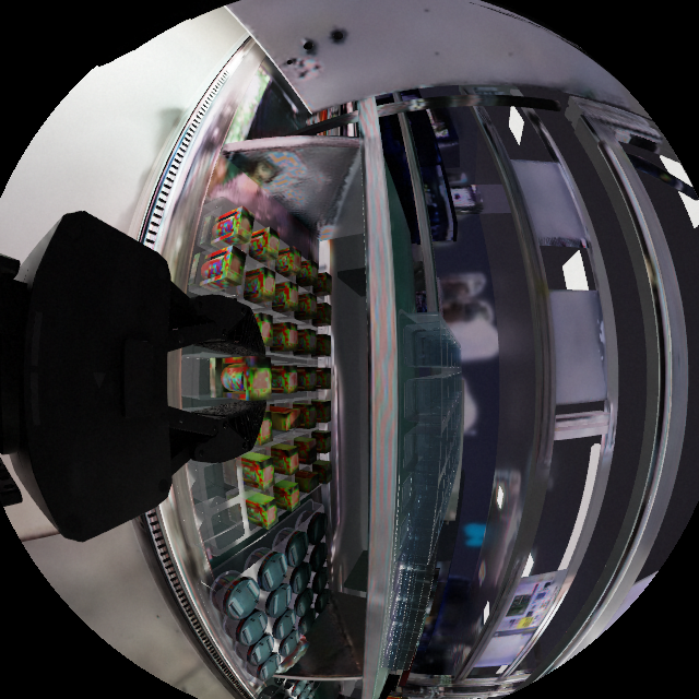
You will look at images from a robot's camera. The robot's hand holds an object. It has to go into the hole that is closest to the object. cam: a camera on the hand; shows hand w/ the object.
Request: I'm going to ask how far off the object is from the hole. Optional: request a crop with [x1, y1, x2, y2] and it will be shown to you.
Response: [190, 310, 310, 430]
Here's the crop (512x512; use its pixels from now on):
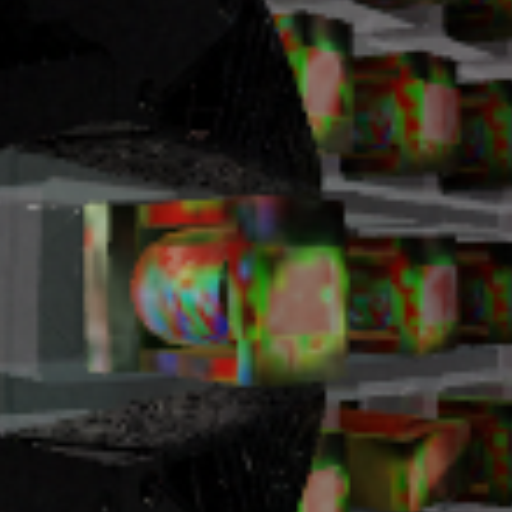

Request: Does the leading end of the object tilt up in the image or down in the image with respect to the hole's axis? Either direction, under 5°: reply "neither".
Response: neither

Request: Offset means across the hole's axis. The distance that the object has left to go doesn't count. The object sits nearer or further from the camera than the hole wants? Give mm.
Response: Further, 4.8 mm.

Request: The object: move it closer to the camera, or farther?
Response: Closer

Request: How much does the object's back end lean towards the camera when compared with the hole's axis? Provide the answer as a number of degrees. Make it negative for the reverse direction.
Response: 11
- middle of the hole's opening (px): [115, 284]
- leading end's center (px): [146, 286]
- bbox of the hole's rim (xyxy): [39, 176, 185, 386]
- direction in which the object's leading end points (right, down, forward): [-0.86, 0.06, 0.51]
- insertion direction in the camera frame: [-0.94, 0.04, 0.35]
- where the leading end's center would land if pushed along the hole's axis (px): [132, 286]
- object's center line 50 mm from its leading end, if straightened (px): [332, 292]
